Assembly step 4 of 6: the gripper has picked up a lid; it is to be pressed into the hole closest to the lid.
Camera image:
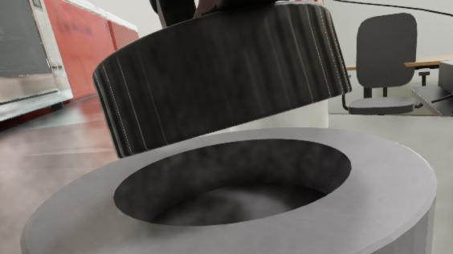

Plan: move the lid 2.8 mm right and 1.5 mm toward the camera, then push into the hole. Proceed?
Not yet. That move goes the wrong way. Tilt the lid's back end 8° right and 11° toward the camera, pivoting on its lower end. Move the lid 2.8 mm left and 1.5 mm toward the camera. Then push it straight in.

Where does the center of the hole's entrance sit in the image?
(234, 169)

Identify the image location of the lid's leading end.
(236, 126)

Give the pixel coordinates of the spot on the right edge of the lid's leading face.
(345, 94)

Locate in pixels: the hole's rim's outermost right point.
(343, 153)

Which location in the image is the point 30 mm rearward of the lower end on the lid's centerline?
(206, 24)

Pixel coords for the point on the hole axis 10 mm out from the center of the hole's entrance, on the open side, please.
(229, 138)

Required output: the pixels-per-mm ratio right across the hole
3.2

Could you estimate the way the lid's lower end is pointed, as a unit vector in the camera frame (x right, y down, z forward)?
[0.27, 0.95, 0.16]

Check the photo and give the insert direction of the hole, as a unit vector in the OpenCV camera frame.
[0.11, 0.93, 0.34]

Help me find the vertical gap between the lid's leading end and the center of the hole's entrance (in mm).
13.0 mm

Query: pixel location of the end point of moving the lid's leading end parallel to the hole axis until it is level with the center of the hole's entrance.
(242, 166)

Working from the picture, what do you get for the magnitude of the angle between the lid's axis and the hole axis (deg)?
14°
